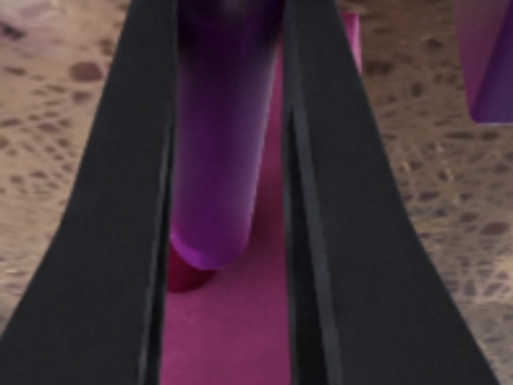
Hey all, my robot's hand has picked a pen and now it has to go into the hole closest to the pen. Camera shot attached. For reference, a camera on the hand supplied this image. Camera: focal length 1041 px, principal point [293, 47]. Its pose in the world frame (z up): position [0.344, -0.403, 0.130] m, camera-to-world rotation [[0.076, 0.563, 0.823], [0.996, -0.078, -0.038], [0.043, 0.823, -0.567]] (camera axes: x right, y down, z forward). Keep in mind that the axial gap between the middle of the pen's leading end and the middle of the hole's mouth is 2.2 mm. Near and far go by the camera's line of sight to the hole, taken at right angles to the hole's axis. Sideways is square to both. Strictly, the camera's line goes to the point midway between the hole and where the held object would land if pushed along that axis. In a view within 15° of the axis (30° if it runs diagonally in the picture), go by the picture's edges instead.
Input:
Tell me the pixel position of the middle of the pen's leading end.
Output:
[209, 239]
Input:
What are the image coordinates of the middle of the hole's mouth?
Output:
[181, 252]
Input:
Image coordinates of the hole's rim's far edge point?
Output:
[168, 216]
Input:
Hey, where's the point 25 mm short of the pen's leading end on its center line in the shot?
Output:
[214, 172]
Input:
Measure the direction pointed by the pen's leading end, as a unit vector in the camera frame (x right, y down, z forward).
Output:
[-0.10, 0.56, 0.82]
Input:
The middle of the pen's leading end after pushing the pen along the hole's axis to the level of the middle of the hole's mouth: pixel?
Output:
[210, 244]
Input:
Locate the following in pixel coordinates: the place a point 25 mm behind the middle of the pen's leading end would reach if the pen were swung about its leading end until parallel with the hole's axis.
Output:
[185, 171]
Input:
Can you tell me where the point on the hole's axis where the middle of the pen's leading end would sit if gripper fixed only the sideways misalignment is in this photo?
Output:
[179, 247]
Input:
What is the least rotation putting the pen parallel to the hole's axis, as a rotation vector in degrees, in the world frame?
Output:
[0, -1, 10]
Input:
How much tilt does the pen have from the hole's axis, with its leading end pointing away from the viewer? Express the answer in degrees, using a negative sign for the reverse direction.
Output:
4.1
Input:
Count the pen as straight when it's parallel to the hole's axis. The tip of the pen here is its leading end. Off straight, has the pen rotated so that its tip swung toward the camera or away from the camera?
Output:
Away from the camera
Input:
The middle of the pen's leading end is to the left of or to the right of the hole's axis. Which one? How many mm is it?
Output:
5.1 mm right
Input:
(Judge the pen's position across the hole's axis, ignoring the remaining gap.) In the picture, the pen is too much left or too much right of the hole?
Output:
Too much right
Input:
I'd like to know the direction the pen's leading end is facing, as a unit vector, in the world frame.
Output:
[0.98, -0.18, -0.01]
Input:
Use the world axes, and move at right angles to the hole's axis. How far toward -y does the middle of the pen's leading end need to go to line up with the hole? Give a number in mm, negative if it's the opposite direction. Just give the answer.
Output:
5.0
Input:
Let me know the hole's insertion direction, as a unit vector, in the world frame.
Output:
[1.00, 0.00, 0.00]
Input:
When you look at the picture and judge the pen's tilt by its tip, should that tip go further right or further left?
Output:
The tip should go further right.
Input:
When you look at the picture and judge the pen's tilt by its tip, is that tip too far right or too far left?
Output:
The tip is too far left.
